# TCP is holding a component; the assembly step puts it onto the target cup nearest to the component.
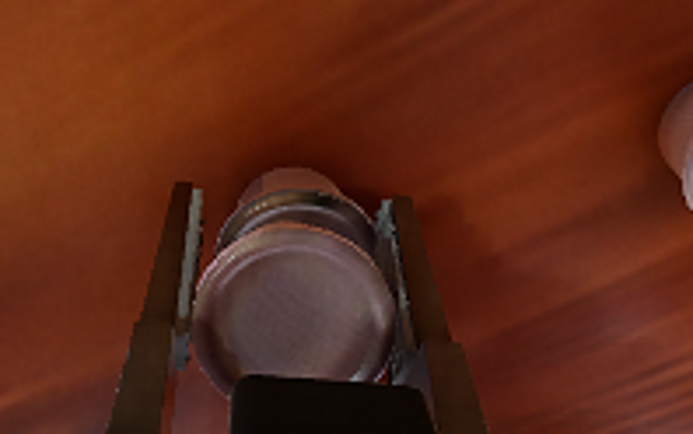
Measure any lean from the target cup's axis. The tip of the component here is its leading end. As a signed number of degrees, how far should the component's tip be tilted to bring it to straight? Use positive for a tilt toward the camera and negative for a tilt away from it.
+15°
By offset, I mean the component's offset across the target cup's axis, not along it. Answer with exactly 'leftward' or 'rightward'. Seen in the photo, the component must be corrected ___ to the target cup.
rightward
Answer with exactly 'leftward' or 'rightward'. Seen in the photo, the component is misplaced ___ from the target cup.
leftward
